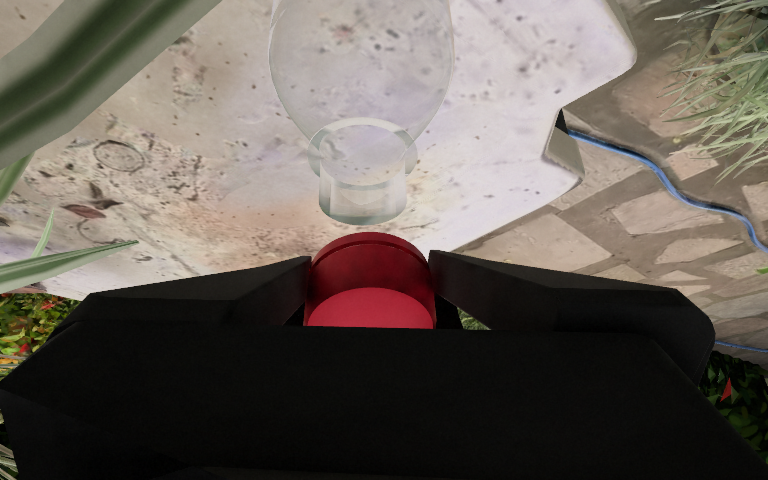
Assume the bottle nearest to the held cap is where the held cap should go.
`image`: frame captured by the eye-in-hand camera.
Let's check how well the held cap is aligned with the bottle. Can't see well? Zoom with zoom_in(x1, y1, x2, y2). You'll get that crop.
zoom_in(230, 170, 460, 400)
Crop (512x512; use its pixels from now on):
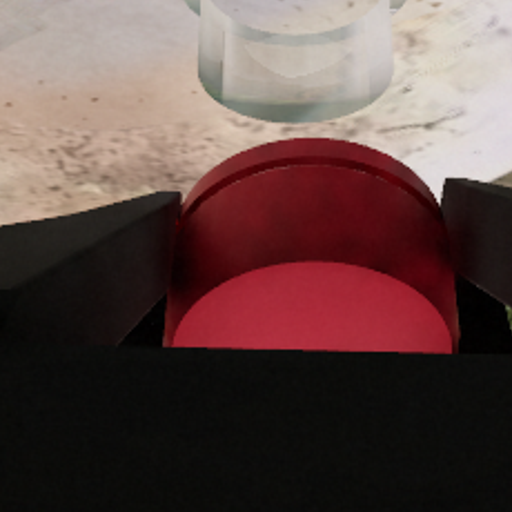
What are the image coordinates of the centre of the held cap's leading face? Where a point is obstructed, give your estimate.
[310, 242]
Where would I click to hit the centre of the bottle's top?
[296, 73]
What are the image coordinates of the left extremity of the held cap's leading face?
[174, 243]
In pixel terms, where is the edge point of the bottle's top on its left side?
[196, 73]
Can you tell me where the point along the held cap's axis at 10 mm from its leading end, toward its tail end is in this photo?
[311, 305]
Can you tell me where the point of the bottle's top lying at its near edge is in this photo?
[295, 13]
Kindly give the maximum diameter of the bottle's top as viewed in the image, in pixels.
197
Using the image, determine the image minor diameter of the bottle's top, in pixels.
110
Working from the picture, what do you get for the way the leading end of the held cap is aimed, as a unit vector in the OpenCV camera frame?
[-0.03, -0.64, 0.76]
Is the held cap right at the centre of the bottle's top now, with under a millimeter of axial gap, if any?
no
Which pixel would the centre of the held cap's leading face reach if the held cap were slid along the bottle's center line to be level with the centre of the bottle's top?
[308, 72]
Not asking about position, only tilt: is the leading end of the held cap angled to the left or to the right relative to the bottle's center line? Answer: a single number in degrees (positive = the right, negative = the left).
0.1
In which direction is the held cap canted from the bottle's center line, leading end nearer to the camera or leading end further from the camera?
further
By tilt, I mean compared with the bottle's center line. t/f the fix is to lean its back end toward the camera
false
